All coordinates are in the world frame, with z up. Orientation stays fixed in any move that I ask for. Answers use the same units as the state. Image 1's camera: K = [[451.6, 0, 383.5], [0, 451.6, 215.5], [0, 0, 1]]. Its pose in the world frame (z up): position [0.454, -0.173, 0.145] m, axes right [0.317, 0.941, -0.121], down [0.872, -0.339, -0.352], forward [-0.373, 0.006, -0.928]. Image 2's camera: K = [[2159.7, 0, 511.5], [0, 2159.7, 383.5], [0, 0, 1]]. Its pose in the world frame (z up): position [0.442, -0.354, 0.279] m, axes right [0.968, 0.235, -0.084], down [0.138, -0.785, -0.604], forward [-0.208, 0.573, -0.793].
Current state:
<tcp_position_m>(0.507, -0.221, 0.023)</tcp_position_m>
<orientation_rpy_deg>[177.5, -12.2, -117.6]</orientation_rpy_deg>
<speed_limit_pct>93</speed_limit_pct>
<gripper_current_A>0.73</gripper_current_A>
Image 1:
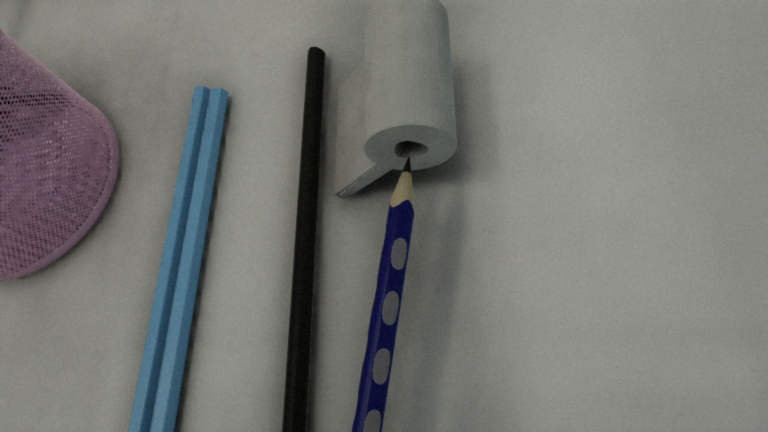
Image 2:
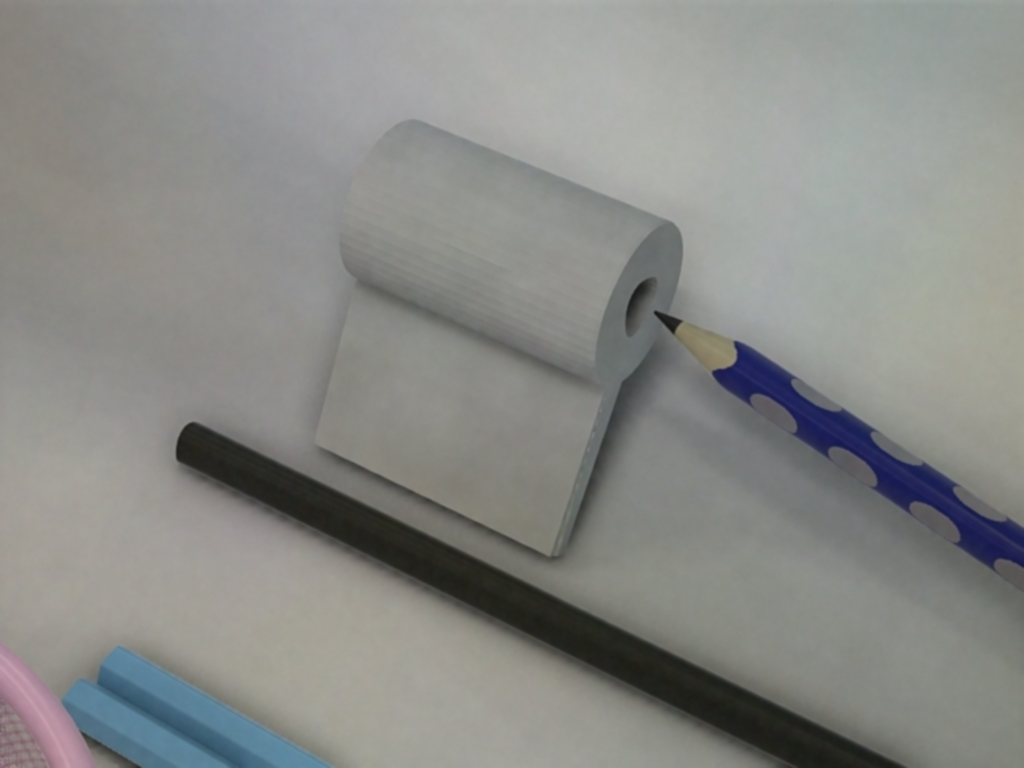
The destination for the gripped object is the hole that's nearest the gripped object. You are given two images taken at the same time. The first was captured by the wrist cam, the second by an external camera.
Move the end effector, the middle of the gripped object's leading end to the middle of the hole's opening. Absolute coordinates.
(0.505, -0.220, 0.023)
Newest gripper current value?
0.73 A
